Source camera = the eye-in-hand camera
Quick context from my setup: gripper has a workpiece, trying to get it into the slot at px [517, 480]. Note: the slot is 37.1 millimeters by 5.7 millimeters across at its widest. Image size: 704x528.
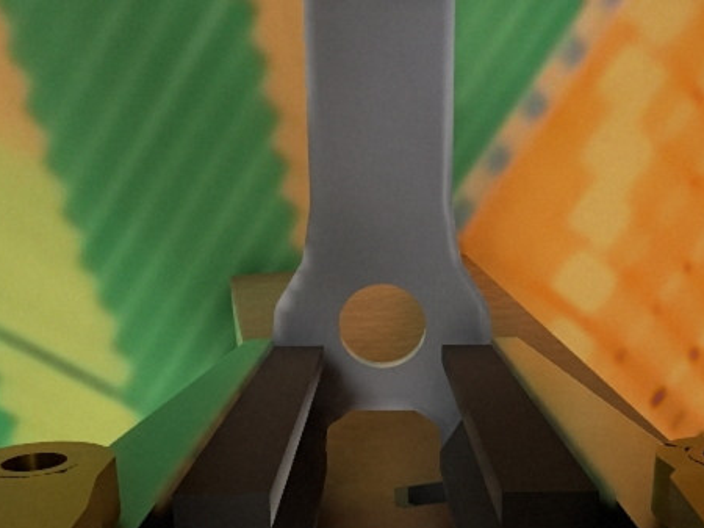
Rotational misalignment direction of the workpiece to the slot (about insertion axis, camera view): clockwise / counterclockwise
clockwise
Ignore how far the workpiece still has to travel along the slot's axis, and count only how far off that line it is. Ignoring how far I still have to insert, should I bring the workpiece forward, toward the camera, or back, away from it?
I should bring it forward.
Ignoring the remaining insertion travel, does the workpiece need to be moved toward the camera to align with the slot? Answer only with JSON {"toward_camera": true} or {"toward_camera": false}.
{"toward_camera": true}
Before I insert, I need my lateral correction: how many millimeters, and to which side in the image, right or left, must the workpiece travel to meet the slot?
22 mm, right
